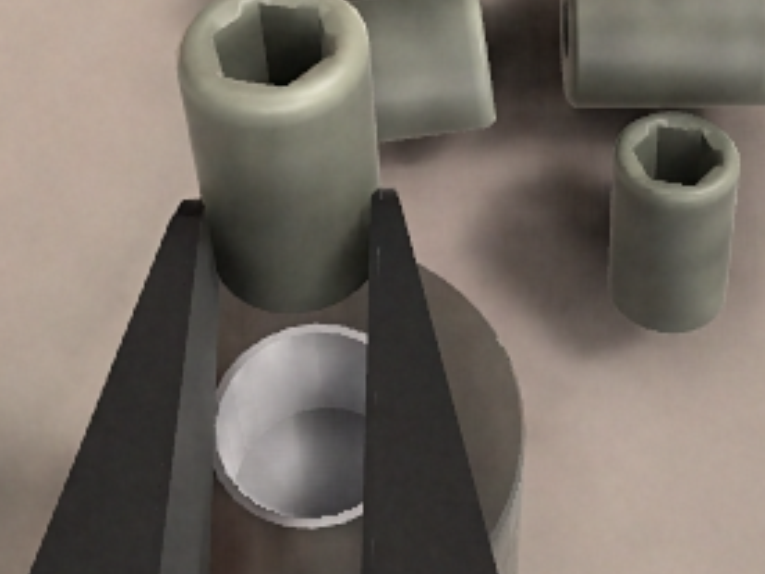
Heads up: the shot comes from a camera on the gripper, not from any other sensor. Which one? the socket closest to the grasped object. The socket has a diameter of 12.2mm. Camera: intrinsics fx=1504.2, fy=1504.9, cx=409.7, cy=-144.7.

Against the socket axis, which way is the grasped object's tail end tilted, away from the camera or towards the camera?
away

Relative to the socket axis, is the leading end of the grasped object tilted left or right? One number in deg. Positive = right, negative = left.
0

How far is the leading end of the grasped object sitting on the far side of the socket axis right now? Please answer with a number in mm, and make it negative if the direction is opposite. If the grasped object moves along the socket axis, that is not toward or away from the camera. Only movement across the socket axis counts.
2.3

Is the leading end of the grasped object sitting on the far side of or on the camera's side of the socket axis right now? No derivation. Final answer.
far side

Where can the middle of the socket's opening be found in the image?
(313, 420)

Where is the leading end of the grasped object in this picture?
(299, 249)

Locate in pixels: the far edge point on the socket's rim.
(302, 333)

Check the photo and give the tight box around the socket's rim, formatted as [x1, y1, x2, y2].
[215, 331, 412, 518]

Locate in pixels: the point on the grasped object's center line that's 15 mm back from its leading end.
(274, 60)

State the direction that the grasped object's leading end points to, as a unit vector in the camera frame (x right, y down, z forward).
[0.04, 0.80, 0.60]

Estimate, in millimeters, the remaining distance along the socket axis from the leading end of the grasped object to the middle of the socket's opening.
15.4 mm

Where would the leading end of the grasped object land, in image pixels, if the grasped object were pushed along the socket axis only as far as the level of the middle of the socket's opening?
(316, 385)
